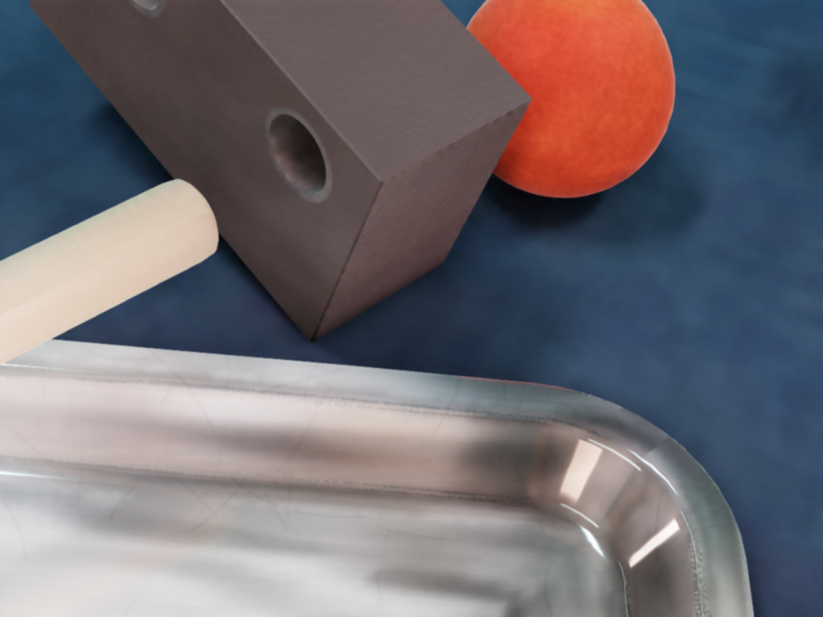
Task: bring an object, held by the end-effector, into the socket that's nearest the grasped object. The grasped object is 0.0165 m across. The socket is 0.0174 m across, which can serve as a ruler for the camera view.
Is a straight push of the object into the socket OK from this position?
Not yet. Tilt the object's tail end 6 deg toward the camera, pivoting on its leading end. Shift the object 1.4 mm up in the image and 1.3 mm toward the camera. Then slide it straight in.
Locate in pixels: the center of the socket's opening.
(297, 154)
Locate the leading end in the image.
(203, 212)
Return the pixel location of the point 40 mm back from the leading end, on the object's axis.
(15, 305)
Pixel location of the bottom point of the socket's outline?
(317, 193)
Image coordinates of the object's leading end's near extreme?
(214, 206)
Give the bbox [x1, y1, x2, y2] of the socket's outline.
[269, 114, 326, 194]
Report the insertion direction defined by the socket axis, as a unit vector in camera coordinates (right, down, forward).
[0.72, -0.45, 0.52]
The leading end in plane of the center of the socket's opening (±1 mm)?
No
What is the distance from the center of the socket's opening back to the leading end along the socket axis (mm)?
23.8 mm
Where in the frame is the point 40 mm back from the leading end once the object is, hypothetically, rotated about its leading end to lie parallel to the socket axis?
(23, 306)
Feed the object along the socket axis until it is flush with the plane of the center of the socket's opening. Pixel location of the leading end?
(297, 162)
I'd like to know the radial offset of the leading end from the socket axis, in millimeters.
1.9 mm
